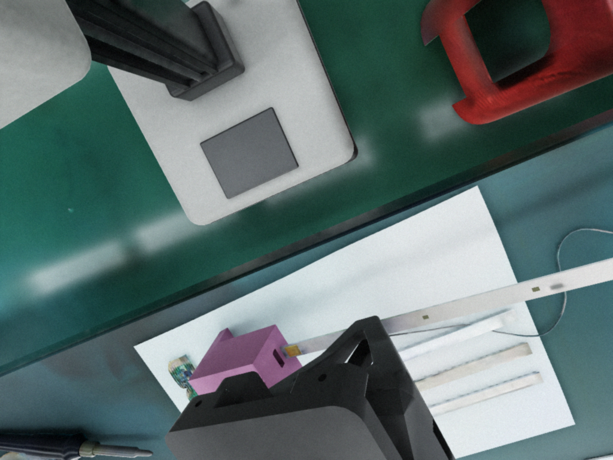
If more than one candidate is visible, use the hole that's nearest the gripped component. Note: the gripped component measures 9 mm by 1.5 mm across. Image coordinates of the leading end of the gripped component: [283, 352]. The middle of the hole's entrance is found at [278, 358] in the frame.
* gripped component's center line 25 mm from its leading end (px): [315, 344]
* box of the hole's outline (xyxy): [272, 348, 284, 368]
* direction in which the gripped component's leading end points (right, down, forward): [-0.82, 0.37, 0.44]

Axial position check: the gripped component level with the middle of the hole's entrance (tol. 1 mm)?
yes
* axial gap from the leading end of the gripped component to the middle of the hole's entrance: 0.5 mm
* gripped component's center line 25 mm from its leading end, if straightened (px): [315, 343]
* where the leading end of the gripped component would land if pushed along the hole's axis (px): [282, 352]

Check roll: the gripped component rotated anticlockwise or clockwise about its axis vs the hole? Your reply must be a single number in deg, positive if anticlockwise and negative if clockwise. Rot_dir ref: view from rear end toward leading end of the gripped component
-1

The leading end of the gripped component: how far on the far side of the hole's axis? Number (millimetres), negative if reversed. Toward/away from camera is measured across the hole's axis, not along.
5.4

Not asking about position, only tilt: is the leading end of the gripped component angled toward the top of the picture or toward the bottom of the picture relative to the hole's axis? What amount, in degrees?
up, 1 deg

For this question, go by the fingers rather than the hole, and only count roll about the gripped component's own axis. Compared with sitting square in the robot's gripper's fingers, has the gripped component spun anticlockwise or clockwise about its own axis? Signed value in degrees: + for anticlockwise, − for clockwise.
-1
